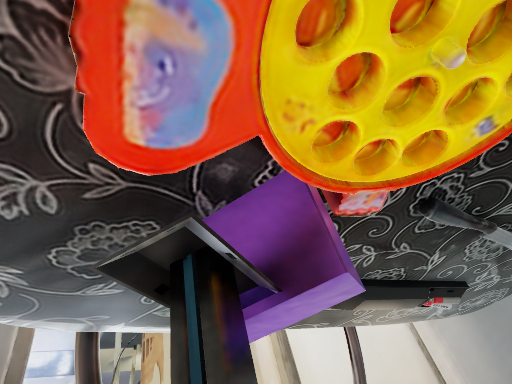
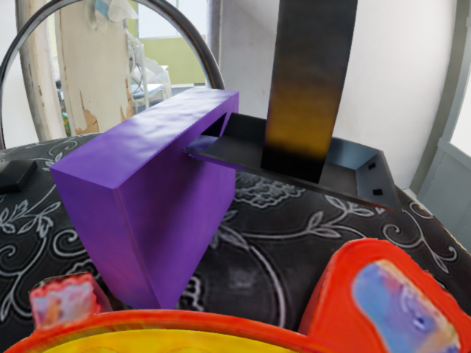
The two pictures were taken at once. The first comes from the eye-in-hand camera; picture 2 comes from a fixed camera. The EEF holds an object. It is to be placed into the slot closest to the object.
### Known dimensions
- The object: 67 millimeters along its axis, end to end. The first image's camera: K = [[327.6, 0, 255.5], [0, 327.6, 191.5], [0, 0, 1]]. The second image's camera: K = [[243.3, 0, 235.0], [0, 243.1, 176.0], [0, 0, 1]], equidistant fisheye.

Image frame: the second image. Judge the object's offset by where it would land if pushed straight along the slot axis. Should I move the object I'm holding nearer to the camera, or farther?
I should move it farther.
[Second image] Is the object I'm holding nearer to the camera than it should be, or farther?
It's nearer than it should be.
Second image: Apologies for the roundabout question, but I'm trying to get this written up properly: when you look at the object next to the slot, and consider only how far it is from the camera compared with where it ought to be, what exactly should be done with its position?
Move it farther from the camera
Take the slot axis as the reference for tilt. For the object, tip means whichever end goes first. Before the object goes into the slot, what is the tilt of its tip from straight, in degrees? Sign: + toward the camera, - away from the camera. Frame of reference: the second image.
-3°
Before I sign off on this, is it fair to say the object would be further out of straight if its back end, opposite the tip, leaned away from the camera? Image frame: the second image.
No
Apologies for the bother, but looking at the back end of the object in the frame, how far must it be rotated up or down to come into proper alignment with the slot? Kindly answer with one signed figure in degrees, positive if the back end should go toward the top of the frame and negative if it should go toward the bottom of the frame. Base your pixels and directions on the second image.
+4°
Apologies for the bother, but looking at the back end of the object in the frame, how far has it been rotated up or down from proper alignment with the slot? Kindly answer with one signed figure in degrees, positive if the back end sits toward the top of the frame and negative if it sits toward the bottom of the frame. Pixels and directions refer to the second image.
-4°
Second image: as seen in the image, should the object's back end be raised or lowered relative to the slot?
it should be raised.
